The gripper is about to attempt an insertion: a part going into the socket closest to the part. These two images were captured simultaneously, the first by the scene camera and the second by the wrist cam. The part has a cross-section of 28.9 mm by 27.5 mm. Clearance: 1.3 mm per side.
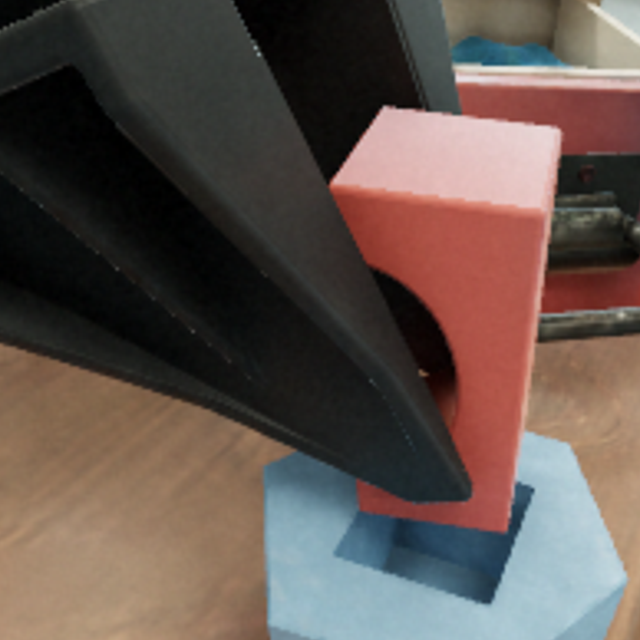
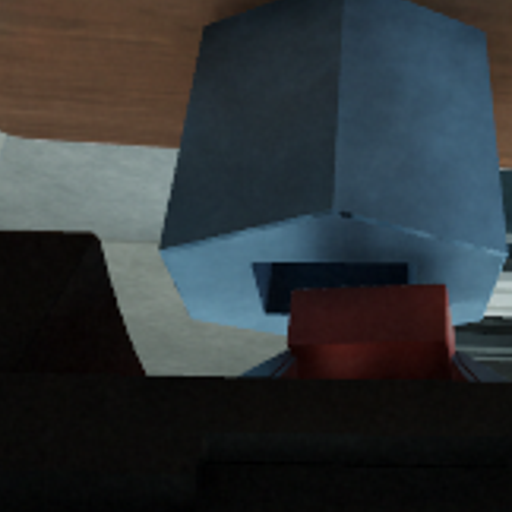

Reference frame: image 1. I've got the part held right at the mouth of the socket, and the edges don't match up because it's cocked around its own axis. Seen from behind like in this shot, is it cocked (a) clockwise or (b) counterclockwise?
b
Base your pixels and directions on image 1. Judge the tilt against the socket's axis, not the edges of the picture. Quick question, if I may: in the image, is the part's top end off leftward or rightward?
It is off 3° leftward.
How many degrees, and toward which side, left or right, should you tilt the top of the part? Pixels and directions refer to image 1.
3 degrees, right
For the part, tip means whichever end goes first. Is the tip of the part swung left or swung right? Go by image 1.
It's swung right.
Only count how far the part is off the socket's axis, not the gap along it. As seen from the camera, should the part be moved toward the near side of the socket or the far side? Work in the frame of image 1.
near
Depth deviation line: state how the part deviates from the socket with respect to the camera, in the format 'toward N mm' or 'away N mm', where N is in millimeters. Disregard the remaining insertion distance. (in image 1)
away 9 mm
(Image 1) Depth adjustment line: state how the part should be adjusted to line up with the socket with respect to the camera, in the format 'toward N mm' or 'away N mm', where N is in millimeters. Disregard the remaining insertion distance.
toward 9 mm
